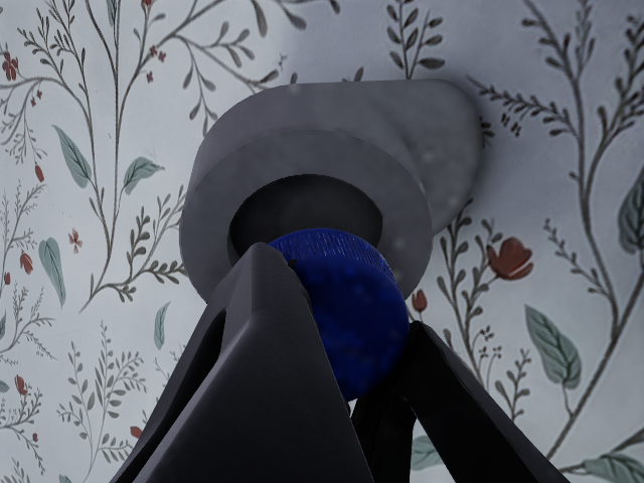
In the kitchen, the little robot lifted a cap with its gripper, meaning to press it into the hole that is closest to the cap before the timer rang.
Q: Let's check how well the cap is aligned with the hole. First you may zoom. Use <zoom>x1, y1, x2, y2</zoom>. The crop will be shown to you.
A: <zoom>140, 80, 430, 370</zoom>
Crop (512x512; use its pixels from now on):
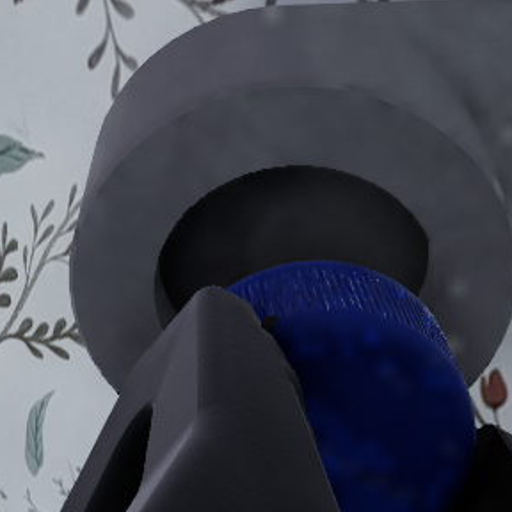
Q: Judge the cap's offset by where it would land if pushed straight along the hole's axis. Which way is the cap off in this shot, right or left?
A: It's off to the right.
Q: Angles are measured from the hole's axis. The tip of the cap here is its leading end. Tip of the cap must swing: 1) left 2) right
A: 2
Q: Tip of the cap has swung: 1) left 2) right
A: 1
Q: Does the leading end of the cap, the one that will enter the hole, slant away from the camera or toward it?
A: away
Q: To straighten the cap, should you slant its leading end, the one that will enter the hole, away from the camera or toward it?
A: toward
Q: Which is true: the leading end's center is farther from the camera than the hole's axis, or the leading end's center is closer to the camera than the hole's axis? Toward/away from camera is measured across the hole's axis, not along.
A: farther
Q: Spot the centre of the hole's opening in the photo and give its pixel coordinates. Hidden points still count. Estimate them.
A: [296, 293]
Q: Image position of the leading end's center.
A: [309, 393]
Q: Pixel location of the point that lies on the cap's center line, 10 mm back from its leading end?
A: [324, 444]
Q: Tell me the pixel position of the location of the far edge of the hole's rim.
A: [305, 405]
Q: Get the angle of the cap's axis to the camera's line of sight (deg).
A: 30°
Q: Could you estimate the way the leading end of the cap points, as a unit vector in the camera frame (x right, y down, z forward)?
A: [-0.15, -0.40, 0.90]
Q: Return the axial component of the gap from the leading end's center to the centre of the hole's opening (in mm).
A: 14.8 mm
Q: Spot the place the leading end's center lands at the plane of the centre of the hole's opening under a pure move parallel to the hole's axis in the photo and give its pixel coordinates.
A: [303, 315]
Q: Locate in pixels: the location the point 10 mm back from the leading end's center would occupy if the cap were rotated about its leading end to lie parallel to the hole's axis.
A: [314, 456]
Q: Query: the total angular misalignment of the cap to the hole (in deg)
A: 10°
